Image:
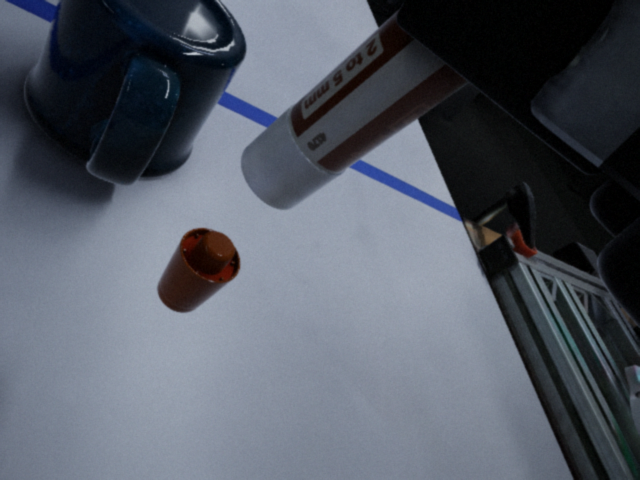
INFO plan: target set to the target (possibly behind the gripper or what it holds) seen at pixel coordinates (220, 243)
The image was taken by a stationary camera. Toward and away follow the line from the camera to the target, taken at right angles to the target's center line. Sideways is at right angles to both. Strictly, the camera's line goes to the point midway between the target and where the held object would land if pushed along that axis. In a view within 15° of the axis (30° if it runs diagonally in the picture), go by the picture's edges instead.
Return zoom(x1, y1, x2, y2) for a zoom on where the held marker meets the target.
zoom(120, 10, 420, 310)
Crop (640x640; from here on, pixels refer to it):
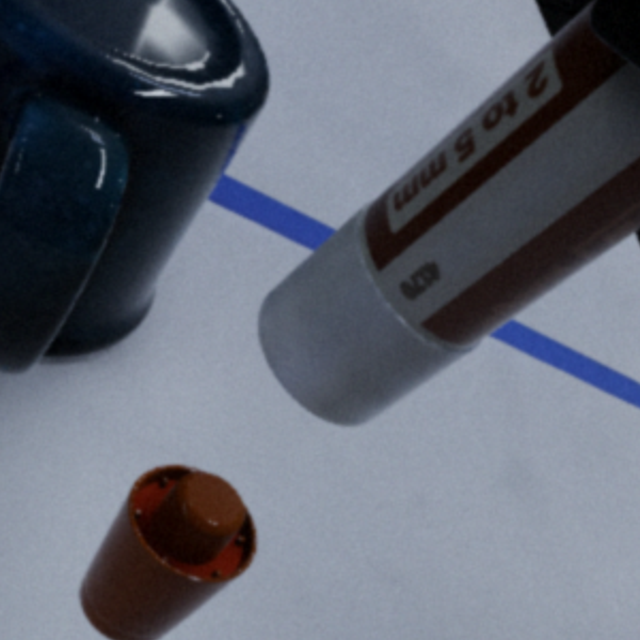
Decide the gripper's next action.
Swing the held marker's top 9 degrees left and 4 degrees to the far side, pivoting on its bottom. Move the held marker 0.9 mm right and 2.8 mm to the far side. Then push it straight on.
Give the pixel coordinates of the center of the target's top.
(214, 499)
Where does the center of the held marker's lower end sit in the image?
(323, 355)
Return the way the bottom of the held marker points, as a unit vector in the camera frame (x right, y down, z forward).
[-0.68, 0.41, 0.61]
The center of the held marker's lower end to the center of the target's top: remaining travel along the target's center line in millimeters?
30.7 mm
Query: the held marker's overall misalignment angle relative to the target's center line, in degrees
10
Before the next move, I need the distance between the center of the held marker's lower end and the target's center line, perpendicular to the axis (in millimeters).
3.0
